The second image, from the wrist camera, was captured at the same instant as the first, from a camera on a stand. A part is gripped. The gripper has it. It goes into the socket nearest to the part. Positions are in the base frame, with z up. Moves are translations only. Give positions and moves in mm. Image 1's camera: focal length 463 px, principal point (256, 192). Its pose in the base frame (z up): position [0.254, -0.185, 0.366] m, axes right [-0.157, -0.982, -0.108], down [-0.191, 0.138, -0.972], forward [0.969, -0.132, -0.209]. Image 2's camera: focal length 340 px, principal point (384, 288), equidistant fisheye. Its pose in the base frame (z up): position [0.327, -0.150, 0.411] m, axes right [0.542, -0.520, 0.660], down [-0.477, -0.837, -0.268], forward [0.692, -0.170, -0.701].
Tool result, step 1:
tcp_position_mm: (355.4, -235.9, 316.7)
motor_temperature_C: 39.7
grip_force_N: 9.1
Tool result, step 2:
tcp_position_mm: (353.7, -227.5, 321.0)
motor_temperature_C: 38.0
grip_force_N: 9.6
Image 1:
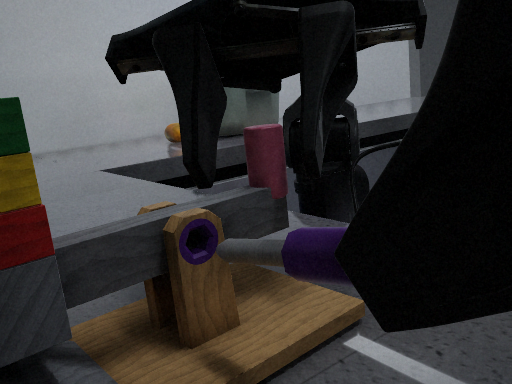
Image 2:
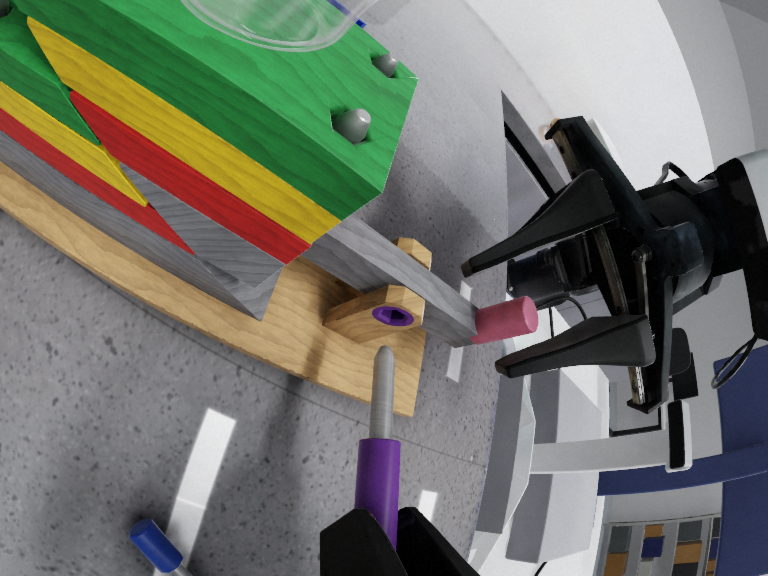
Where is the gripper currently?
(353.7, -227.5, 321.0)
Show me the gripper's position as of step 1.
(355.4, -235.9, 316.7)
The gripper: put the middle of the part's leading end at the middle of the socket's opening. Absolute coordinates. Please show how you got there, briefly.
Now at (353.7, -227.5, 321.0)
Move by (11.6, 6.8, 0.6)
x: 353.7 + 11.6 = 365.3
y: -227.5 + 6.8 = -220.7
z: 321.0 + 0.6 = 321.6
Answer: (365.3, -220.7, 321.6)
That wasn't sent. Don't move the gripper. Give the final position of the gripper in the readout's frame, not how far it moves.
(353.7, -227.5, 321.0)
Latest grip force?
9.6 N
